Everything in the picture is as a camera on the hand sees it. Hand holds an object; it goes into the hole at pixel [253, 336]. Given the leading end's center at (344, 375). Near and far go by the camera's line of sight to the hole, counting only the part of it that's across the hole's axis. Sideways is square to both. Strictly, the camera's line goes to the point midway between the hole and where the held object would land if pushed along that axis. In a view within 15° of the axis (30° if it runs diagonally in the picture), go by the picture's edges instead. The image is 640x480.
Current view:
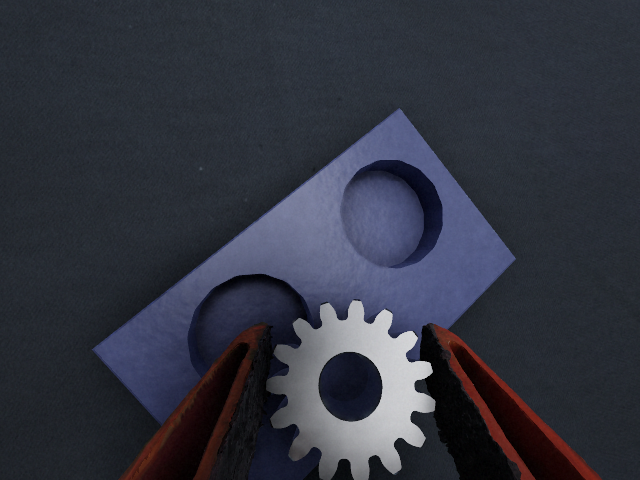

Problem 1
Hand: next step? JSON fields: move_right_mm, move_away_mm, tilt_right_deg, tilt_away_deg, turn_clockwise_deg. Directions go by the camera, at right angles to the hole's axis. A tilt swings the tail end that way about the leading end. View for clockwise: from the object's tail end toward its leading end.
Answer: {"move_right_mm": -21.2, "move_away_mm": -21.7, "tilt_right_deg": 5, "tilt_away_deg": 17, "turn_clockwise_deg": 0}
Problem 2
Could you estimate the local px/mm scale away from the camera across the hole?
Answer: 2.8
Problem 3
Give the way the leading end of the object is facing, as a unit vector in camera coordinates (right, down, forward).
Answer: [0.01, 0.30, 0.95]
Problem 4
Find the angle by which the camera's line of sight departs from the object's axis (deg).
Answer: 6 degrees
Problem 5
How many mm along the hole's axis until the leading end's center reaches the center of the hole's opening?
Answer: Can't tell exactly from nearly end-on: probably 14 to 27 mm. A look from the side would help.
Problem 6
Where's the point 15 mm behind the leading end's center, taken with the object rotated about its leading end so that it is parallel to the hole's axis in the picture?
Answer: (359, 393)
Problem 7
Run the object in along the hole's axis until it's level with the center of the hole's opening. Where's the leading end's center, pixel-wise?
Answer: (332, 360)
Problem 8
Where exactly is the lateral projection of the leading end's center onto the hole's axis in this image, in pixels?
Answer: (253, 347)
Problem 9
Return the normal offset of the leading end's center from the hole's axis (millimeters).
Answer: 30.4 mm
